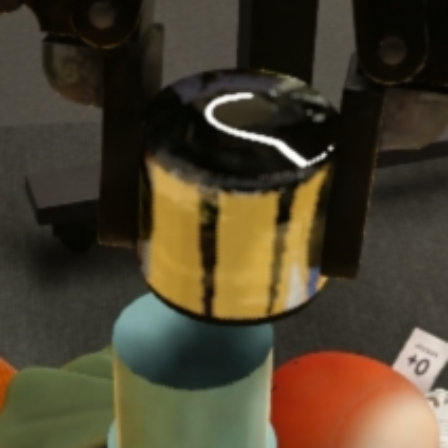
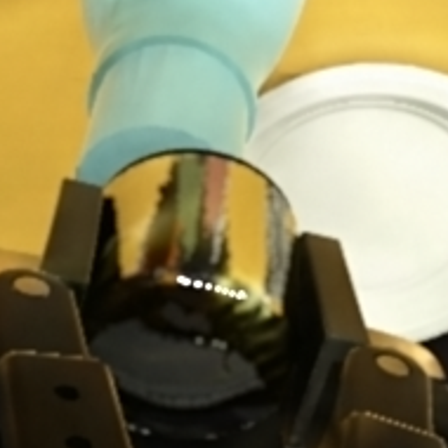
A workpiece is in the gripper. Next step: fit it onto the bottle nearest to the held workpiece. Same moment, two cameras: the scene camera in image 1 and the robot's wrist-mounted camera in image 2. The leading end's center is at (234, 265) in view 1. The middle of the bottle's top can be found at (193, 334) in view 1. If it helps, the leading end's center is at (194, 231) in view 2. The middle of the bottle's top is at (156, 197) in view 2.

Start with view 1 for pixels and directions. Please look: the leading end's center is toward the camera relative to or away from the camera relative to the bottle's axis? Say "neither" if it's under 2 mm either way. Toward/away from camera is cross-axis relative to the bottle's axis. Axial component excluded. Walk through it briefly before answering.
View 1: leading end at (234, 265), bottle at (193, 334)
View 2: leading end at (194, 231), bottle at (156, 197)
Let g be the gap along the axis, d the offset away from view 1's camera, and s the offset to the right in view 1
s ≈ 7.6 mm
In view 1 it looks 13.6 mm out along the axis: 0.74 g + 0.67 d - 0.01 s = 13.6
In view 2 it looks 4.8 mm out along the axis: 0.61 g - 0.79 d - 0.03 s = 4.8
Solving: g = 14.3 mm, d = 4.7 mm
Answer: away
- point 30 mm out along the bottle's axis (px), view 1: (195, 214)
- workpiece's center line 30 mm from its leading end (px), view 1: (239, 137)
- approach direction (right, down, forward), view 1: [-0.01, 0.70, 0.72]
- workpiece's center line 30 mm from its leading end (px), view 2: (181, 349)
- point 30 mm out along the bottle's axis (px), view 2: (140, 304)
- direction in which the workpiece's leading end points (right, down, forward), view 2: [0.05, -0.66, 0.75]
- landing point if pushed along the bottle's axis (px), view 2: (199, 183)
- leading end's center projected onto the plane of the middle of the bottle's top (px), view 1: (231, 320)

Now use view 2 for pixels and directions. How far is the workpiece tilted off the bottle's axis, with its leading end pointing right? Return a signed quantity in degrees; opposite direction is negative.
0
